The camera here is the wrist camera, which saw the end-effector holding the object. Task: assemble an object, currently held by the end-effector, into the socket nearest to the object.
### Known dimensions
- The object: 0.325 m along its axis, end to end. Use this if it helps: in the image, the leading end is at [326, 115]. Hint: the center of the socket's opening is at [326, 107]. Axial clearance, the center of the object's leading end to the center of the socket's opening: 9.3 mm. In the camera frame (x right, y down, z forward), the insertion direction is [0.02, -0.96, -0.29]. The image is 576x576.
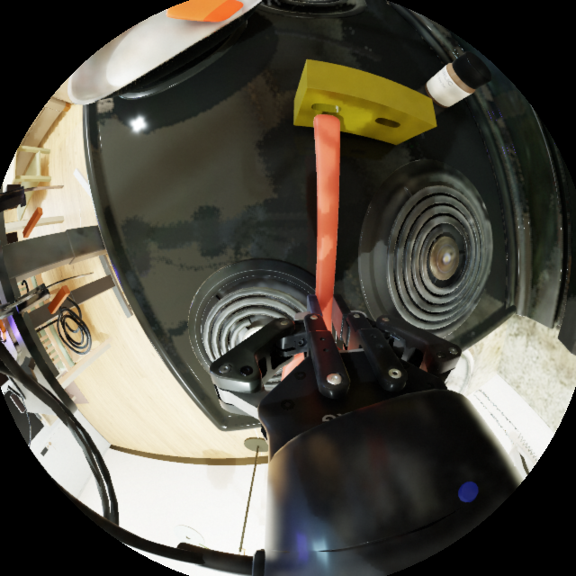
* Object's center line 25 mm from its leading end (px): [327, 143]
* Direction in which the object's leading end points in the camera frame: [0.00, -0.94, -0.34]
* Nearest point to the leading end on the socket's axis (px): [326, 117]
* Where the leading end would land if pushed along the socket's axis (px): [326, 106]

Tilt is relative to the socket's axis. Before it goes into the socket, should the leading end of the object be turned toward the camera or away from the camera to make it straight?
away

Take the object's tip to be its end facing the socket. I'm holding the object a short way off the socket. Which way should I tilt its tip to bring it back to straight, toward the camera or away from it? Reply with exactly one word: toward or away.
away

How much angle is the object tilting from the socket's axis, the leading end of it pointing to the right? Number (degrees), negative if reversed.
-1
